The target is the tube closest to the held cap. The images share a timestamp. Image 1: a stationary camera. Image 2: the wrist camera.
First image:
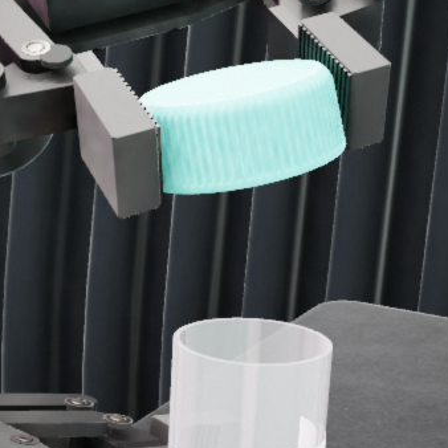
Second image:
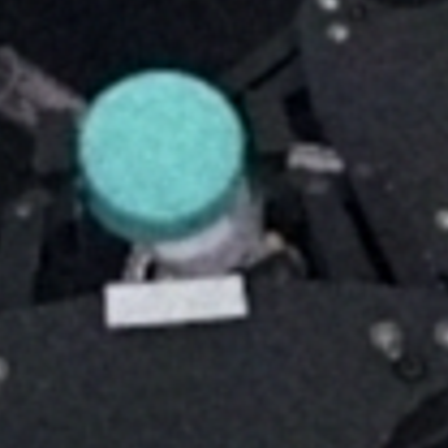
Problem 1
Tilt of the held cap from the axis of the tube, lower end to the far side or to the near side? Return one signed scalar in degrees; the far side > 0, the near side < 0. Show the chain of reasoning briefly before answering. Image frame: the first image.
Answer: If it were straight, the held cap would be seen about 81° from end-on
It's seen about 77° from end-on
Its back end leans 81 - 77 = 4° to the near side, so its lower end points to the far side
Answer: 4
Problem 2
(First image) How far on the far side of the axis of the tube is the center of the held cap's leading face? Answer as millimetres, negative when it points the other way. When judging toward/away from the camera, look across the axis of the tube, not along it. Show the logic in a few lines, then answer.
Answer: The first image: lower end at (246, 162), tube at (253, 339)
The second image: lower end at (160, 167), tube at (182, 206)
Let g be the gap along the axis, d the offset away from the first image's camera, and s the offset to the right in the first image
s ≈ -3.0 mm
In the first image it looks 29.8 mm out along the axis: 0.95 g + 0.3 d = 29.8
In the second image it looks 1.2 mm across the axis (right is positive): -0.8 d - 0.6 s = 1.2
Solving: g = 31.1 mm, d = 0.7 mm
Answer: 0.7
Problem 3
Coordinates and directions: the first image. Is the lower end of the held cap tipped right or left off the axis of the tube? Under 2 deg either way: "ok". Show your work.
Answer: Lower end at (246, 162)
10 mm back along its center line: (234, 104)
If it were straight, that would be at (249, 103)
The difference has a component of 14.4 px left
At about 6.02 px/mm, that's 14.4 / 6.02 = 2.4 mm
Its back end leans asin(2.4 / 10) = 14° that way, so its lower end points right
Answer: Right
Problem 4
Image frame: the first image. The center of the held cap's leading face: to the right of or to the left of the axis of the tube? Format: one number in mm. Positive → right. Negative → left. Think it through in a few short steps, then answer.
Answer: Lower end at (246, 162), tube at (253, 339)
Gap along the axis ≈ 31.0 mm
Pushed straight on, it lands at (236, 337)
Its miss has a component of 16.9 px left
Scale that way ≈ 5.7 px/mm
Offset = 16.9 / 5.7 = 3.0 mm
Answer: -3.0
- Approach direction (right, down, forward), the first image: [-0.06, 0.96, 0.29]
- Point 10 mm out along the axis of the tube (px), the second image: (172, 192)
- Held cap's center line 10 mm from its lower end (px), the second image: (160, 150)
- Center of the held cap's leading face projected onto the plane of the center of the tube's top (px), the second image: (192, 212)
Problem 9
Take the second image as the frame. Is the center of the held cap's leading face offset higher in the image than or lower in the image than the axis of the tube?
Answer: Lower
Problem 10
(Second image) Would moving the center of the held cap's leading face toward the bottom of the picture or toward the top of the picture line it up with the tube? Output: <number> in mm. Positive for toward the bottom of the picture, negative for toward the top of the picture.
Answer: -1.8
